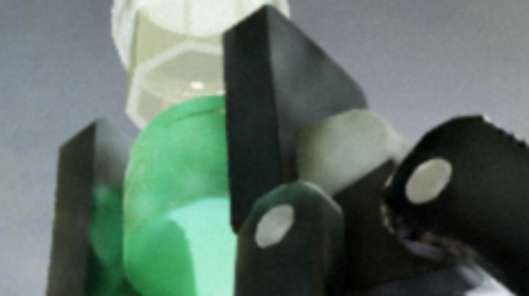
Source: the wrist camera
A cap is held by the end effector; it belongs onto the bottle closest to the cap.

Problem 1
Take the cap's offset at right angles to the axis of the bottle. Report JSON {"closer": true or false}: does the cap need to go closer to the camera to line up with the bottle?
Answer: {"closer": true}
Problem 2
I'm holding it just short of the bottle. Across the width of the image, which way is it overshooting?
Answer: To the right.
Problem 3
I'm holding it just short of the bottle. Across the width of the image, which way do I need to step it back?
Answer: To the left.
